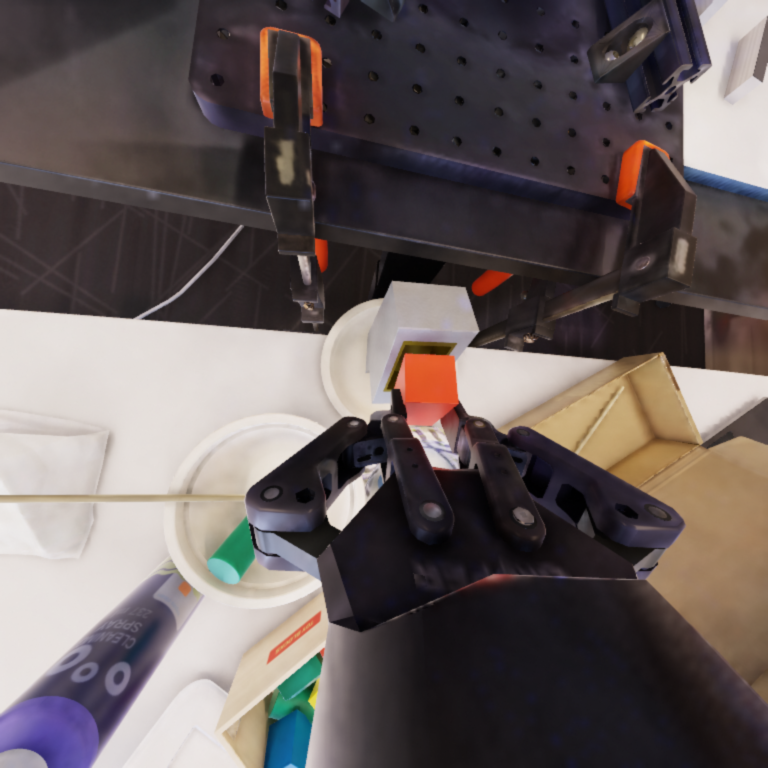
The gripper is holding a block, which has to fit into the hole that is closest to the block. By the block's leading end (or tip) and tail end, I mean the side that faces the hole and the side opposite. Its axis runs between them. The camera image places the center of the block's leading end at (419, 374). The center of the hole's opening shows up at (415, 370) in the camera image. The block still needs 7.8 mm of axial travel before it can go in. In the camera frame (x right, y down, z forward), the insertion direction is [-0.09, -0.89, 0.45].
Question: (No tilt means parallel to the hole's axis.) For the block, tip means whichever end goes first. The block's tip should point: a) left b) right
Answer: a
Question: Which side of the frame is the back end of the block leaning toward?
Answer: Left
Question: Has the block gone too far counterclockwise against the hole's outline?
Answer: Yes
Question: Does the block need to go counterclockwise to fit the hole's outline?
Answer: No
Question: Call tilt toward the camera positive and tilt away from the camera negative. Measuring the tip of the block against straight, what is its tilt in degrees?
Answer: +5°
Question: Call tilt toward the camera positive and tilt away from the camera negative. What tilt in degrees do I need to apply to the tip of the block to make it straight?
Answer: -5°
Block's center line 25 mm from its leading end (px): (421, 409)
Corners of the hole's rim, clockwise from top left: (405, 344), (452, 346), (422, 389), (386, 389)
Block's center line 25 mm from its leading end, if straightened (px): (425, 408)
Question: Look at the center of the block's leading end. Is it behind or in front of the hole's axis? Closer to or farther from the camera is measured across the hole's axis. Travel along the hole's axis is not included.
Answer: In front
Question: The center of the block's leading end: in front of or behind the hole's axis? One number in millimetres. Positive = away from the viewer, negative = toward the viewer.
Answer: -8.4
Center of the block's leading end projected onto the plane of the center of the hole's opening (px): (418, 364)
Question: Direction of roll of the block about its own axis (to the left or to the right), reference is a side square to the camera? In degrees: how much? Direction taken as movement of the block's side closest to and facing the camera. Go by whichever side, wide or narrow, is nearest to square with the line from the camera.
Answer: Right, 12°
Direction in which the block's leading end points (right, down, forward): [0.01, -0.94, 0.35]
